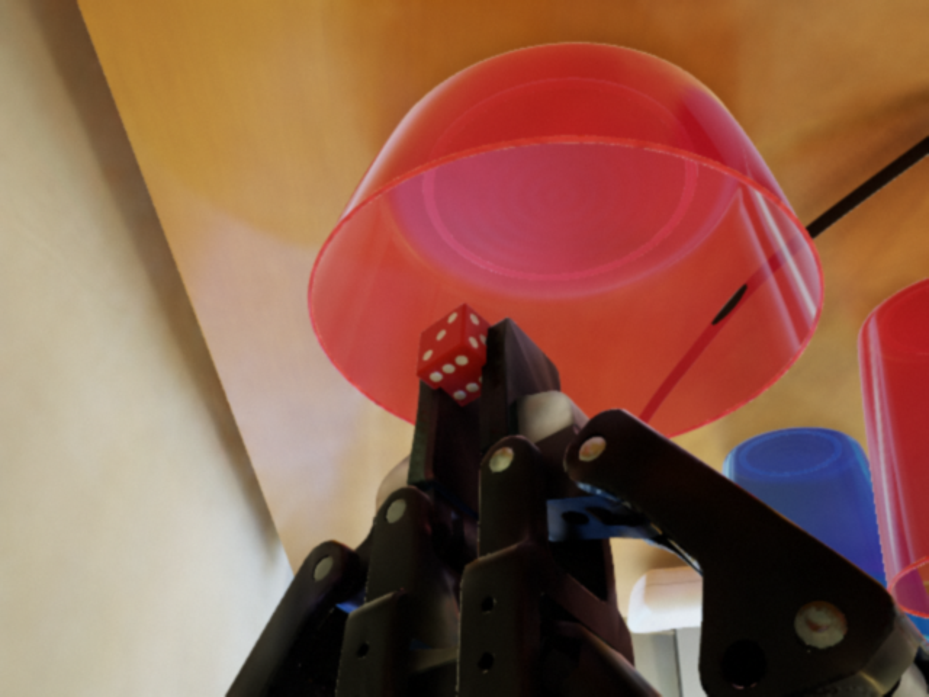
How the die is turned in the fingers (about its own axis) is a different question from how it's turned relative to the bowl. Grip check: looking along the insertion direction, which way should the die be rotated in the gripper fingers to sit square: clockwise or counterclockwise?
Clockwise

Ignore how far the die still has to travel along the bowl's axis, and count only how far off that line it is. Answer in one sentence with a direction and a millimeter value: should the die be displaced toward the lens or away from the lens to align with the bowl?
It should be displaced 7 mm away from the lens.

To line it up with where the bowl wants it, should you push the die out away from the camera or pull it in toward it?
Push out

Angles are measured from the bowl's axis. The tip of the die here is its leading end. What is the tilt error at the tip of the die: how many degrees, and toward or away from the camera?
12° away from the camera

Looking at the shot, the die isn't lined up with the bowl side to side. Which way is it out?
Left
